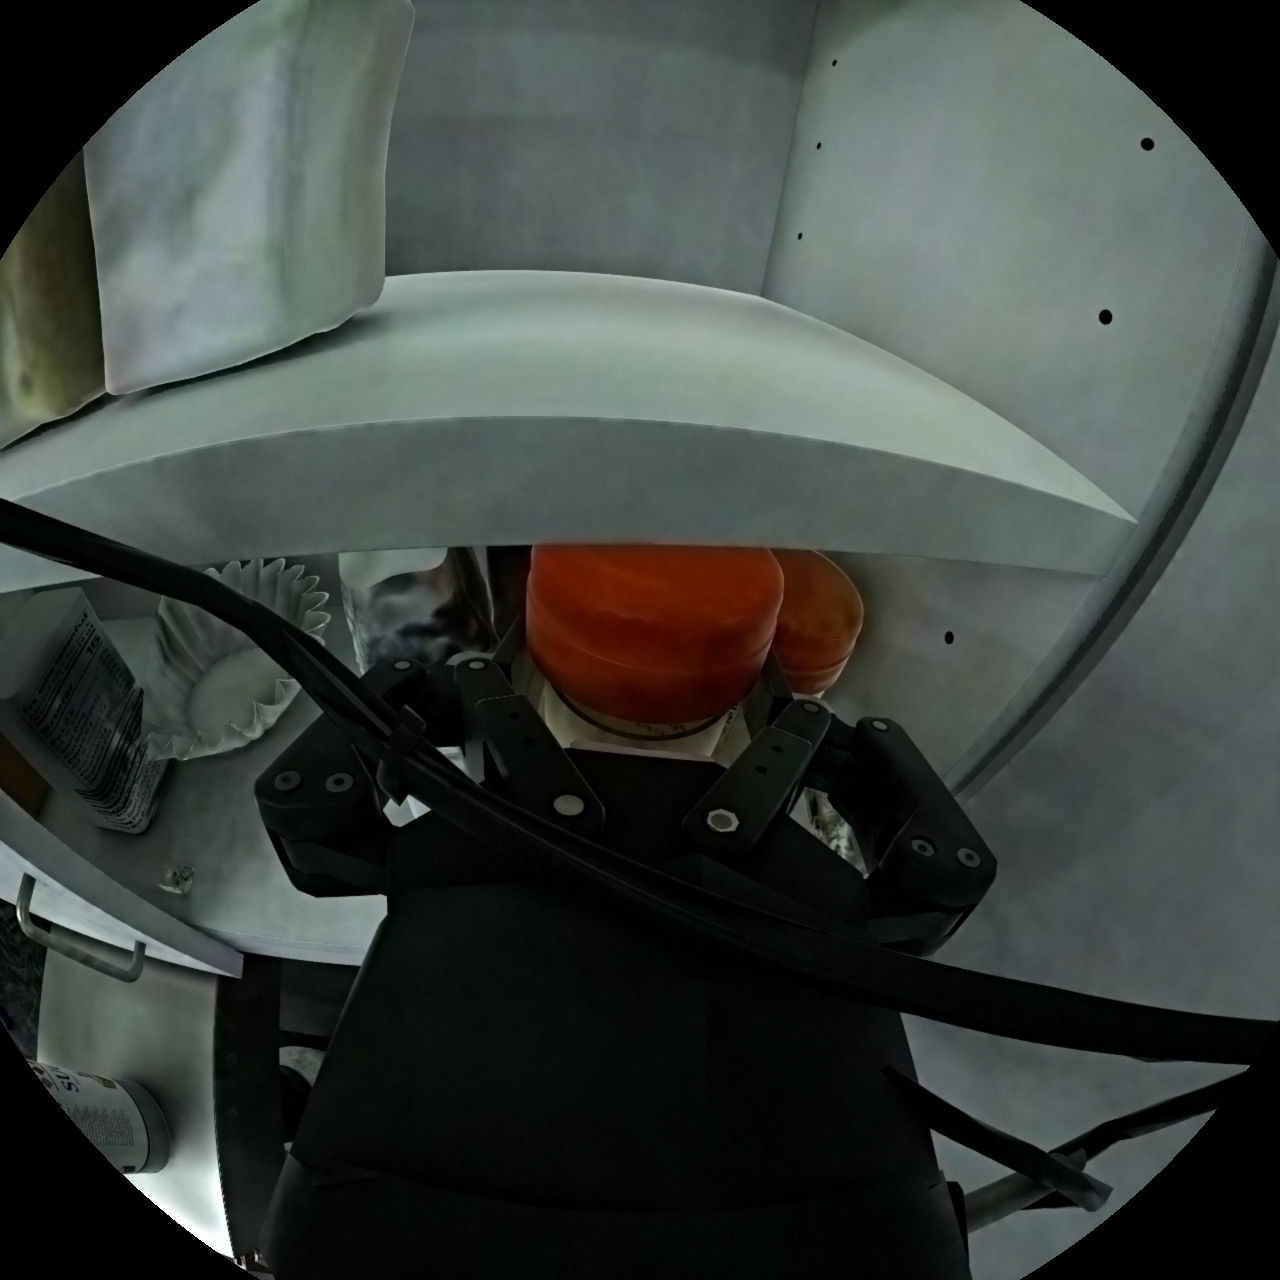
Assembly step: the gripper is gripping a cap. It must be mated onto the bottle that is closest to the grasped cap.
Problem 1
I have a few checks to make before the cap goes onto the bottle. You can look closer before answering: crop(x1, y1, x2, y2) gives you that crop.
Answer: crop(460, 420, 860, 820)
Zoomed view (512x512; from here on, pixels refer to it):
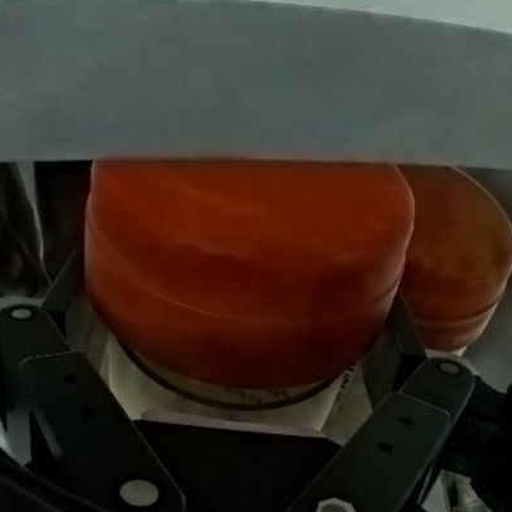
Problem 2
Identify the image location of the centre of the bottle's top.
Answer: [234, 304]
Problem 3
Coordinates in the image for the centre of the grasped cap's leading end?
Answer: [237, 277]
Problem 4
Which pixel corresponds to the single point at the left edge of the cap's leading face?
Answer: [88, 249]
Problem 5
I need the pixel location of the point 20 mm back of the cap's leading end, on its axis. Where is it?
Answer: [250, 207]
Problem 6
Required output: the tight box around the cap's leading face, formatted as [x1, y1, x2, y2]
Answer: [84, 197, 383, 390]
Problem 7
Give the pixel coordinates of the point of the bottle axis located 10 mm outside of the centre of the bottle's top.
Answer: [239, 277]
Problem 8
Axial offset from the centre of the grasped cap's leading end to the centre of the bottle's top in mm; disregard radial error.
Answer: 16 mm
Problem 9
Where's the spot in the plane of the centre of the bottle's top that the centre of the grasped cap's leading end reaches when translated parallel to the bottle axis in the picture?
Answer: [228, 322]
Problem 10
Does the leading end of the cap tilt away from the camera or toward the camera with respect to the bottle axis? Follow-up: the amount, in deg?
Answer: 6.6° toward
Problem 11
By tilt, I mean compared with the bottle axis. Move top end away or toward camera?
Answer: toward
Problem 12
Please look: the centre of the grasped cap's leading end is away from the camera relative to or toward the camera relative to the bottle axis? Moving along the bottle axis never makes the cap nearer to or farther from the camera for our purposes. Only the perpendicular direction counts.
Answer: toward
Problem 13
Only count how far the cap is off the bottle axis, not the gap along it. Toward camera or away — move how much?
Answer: 7 mm away from the camera.
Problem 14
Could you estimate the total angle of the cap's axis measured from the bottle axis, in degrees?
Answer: 6.6
